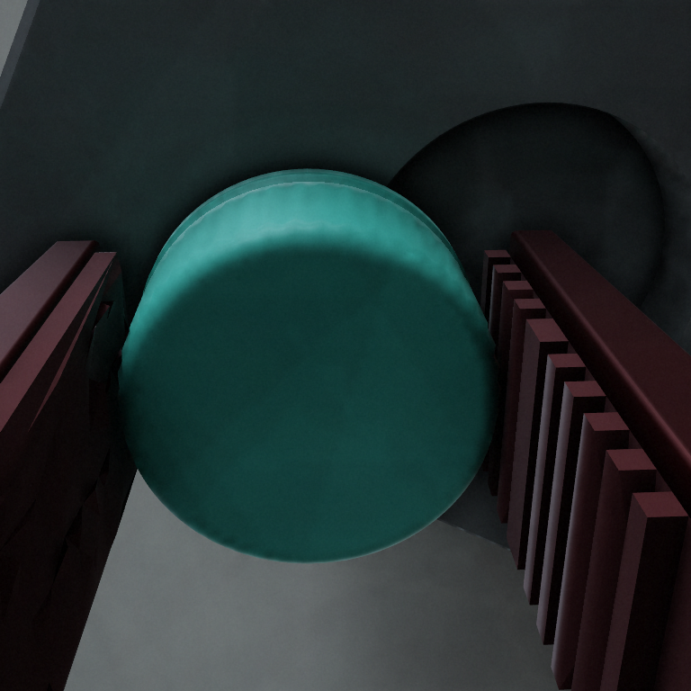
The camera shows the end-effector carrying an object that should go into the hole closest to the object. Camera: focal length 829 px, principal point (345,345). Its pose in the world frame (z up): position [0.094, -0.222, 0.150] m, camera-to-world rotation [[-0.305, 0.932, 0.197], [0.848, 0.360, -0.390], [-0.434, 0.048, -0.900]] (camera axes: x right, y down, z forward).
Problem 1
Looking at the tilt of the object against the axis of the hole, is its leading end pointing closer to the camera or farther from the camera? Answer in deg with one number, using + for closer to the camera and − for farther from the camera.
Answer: -1
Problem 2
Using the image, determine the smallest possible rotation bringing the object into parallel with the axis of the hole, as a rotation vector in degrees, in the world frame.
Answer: [0, 1, -1]
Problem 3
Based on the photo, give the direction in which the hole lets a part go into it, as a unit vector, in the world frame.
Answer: [-0.21, -0.54, -0.82]
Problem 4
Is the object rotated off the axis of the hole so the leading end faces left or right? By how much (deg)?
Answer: Left, 1 degree
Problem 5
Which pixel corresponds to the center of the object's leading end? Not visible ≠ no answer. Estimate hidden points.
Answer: (309,332)
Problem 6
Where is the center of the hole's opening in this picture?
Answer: (528,283)
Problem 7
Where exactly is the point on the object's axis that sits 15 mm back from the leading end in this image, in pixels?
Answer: (311,403)
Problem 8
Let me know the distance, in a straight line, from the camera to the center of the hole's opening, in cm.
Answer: 8.6 cm
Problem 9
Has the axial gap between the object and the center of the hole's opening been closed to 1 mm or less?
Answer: Yes
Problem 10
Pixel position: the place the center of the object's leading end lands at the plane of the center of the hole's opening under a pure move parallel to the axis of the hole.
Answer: (309,329)
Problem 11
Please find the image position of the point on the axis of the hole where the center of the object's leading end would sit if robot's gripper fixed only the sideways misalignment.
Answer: (530,286)
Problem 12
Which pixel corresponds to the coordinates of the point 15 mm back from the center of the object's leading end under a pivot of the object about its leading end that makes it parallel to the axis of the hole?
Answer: (309,405)
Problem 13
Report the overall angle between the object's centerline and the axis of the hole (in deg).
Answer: 1 degree
